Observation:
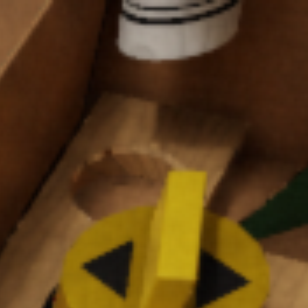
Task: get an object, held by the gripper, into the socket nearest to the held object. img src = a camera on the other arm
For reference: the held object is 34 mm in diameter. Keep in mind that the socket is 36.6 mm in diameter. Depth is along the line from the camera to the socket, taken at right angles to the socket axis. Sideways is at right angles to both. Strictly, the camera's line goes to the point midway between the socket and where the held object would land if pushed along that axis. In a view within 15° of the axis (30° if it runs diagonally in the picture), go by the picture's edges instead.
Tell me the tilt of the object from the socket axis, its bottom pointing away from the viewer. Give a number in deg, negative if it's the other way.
-12

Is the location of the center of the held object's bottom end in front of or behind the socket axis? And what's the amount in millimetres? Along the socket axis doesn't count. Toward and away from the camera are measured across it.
behind, 18.9 mm

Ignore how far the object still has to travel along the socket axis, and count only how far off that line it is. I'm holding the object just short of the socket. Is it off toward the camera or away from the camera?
It's off away from the camera.

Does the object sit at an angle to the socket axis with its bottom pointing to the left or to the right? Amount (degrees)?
right, 9°

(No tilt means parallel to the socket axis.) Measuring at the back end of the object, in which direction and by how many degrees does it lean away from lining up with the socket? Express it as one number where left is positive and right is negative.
+9°

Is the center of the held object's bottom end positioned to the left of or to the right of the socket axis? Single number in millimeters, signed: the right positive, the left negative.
0.8
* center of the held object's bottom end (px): (176, 36)
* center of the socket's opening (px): (128, 186)
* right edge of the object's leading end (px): (236, 30)
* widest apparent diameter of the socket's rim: 119 px
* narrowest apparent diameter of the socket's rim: 79 px
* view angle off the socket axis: 50°
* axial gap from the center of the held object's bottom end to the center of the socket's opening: 41.3 mm
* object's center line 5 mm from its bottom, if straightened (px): (180, 20)
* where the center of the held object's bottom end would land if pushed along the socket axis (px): (142, 148)
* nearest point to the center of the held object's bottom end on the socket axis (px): (161, 75)
